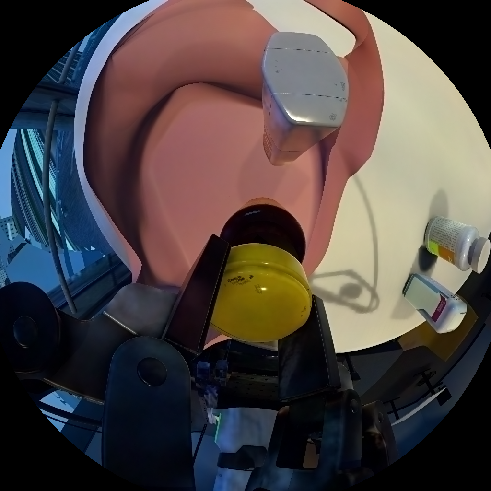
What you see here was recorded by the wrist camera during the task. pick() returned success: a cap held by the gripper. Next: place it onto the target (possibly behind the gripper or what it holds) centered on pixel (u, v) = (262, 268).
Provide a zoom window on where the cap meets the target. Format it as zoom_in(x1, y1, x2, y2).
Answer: zoom_in(170, 210, 340, 380)
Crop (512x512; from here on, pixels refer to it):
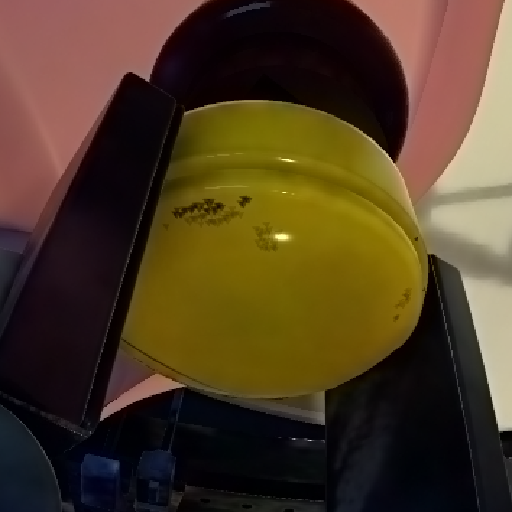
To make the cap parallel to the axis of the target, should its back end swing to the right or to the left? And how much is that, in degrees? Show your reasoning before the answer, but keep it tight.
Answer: Leading end at (258, 231)
10 mm back along its center line: (254, 288)
If it were straight, that would be at (255, 275)
The difference has a component of 0.7 px to the left
At about 8.55 px/mm, that's 0.7 / 8.55 = 0.1 mm
Its back end leans asin(0.1 / 10) = 1° that way, so its leading end points to the right
Answer: 1 degree right
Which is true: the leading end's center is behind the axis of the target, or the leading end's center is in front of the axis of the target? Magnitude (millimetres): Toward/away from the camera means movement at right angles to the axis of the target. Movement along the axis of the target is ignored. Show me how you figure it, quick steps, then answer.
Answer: Leading end at (258, 231), target at (276, 176)
Gap along the axis ≈ 6.2 mm
Pushed straight on, it lands at (260, 209)
Its miss has a component of 33.1 px away from the viewer
Scale that way ≈ 6.33 px/mm
Offset = 33.1 / 6.33 = 5.2 mm
Answer: 5.2 mm behind
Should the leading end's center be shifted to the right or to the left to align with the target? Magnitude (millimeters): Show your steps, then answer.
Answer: Leading end at (258, 231), target at (276, 176)
Gap along the axis ≈ 6.2 mm
Pushed straight on, it lands at (260, 209)
Its miss has a component of 14.7 px to the left
Scale that way ≈ 7.15 px/mm
Offset = 14.7 / 7.15 = 2.1 mm
Answer: 2.1 mm right
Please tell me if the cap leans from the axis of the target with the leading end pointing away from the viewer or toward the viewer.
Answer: toward
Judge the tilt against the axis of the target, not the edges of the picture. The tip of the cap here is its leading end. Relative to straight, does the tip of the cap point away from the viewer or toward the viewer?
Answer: toward
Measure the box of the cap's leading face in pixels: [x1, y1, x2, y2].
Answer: [110, 99, 410, 322]
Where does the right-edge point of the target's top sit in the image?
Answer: (390, 180)
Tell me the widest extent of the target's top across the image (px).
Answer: 228
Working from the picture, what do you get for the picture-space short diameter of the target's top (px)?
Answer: 205
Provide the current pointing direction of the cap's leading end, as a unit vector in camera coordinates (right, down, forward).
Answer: [0.10, -0.51, 0.86]
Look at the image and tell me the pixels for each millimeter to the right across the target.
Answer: 7.2
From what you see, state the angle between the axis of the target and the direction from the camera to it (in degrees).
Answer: 25
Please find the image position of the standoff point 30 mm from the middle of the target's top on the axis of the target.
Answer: (273, 317)
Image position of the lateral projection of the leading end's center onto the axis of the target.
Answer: (276, 197)
